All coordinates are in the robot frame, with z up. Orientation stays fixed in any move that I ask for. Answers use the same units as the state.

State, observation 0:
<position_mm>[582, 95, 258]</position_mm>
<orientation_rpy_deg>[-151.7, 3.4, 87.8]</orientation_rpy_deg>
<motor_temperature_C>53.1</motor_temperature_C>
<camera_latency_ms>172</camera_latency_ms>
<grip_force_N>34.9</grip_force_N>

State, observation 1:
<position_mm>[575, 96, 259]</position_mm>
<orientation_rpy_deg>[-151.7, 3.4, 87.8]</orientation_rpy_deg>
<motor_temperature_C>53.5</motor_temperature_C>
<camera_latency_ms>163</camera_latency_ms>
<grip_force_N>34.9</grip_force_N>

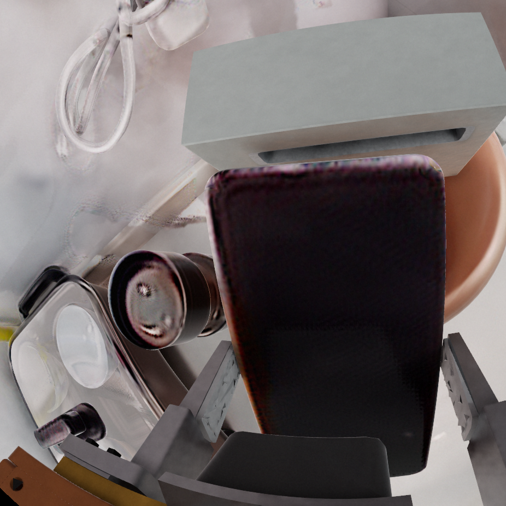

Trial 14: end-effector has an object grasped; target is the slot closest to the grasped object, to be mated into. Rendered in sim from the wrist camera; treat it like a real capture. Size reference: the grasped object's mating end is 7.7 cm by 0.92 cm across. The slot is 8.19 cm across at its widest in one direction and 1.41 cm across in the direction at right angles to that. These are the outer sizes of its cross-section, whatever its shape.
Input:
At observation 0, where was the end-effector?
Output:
[582, 95, 258]
